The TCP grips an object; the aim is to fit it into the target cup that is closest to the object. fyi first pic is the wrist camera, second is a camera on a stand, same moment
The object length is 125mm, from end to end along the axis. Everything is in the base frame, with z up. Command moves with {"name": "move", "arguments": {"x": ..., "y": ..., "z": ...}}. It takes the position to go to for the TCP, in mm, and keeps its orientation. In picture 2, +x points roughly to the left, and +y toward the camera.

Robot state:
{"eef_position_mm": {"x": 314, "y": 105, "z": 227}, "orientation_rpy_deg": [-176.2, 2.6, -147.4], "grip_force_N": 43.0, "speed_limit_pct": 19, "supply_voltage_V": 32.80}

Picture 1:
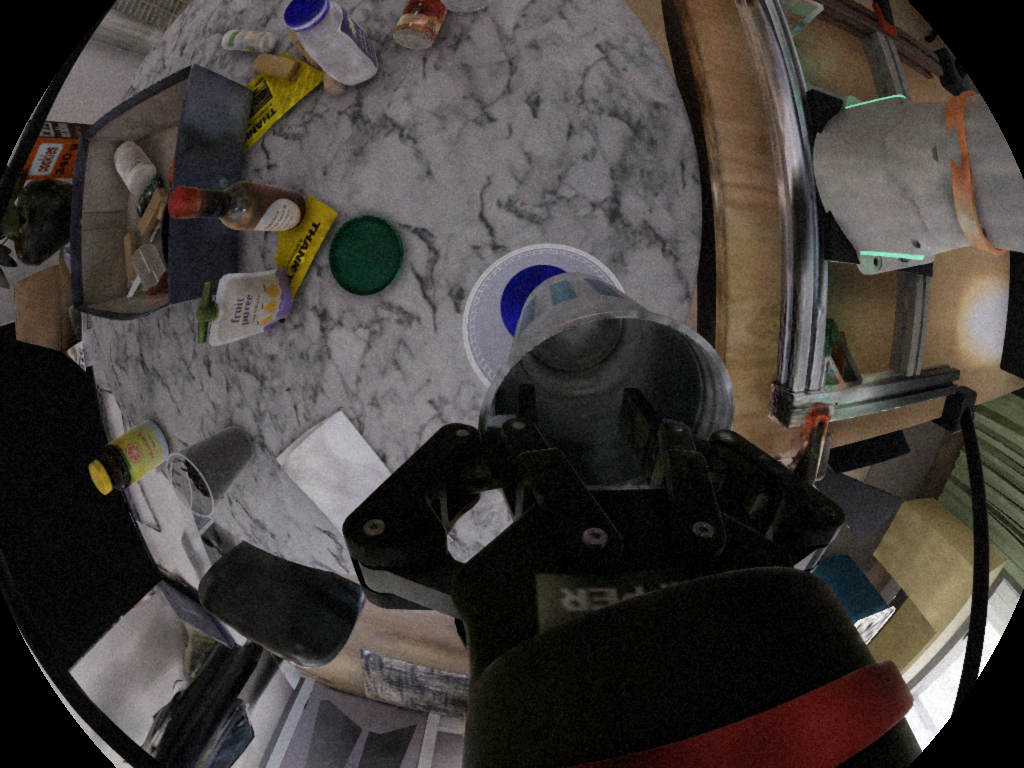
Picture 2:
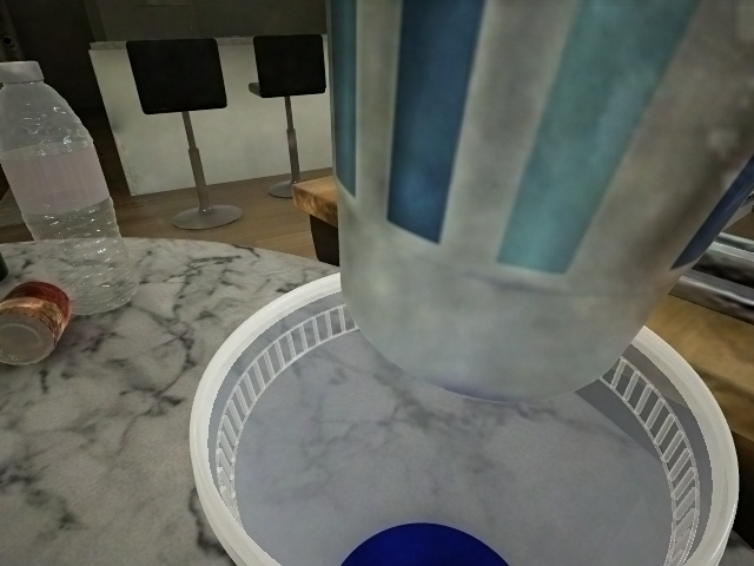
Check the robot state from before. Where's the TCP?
{"x": 314, "y": 105, "z": 227}

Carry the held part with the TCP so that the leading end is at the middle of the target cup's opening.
{"name": "move", "arguments": {"x": 322, "y": 120, "z": 218}}

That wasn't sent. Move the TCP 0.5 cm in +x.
{"name": "move", "arguments": {"x": 319, "y": 105, "z": 227}}
